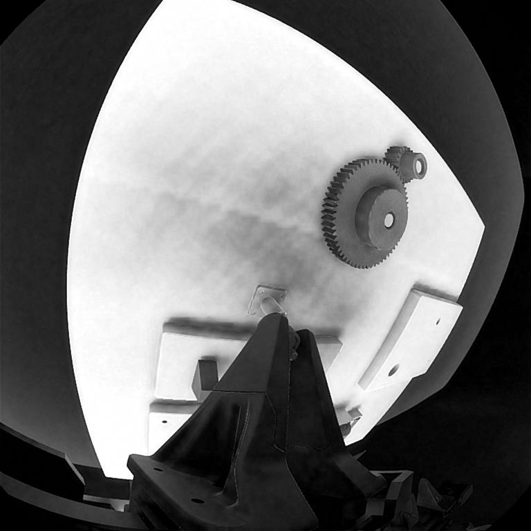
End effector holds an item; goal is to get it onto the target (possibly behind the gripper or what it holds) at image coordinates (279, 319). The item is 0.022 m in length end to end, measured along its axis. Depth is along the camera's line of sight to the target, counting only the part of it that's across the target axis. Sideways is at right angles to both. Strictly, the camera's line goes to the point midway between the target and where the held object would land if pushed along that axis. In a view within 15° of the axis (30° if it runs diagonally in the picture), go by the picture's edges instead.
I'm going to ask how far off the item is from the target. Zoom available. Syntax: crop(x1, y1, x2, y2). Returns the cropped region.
crop(210, 280, 310, 380)
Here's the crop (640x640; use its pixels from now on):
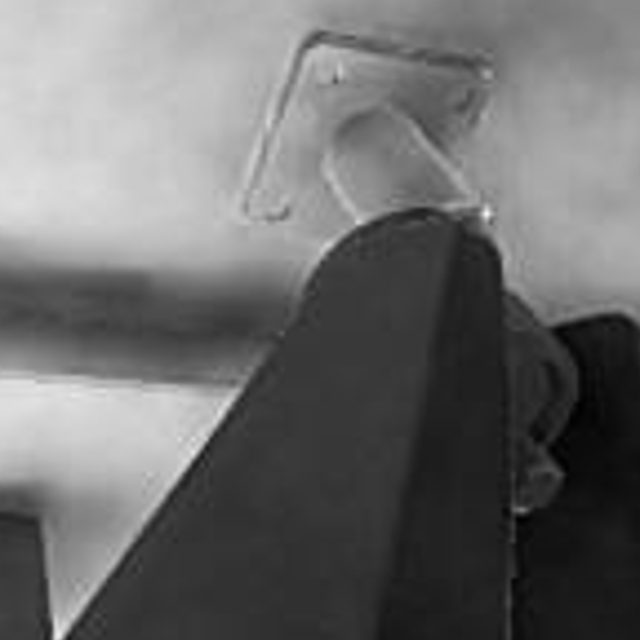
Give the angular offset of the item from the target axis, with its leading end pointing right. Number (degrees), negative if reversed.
0
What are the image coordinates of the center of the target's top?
[447, 251]
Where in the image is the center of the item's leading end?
[394, 291]
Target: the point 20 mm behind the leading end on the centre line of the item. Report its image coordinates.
[520, 468]
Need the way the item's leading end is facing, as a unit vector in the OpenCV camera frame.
[-0.36, -0.35, 0.86]
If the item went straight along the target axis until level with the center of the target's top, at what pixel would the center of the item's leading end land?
[378, 267]
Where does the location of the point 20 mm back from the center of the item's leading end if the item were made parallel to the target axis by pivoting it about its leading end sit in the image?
[520, 469]
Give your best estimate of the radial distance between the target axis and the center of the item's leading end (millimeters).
5.5 mm
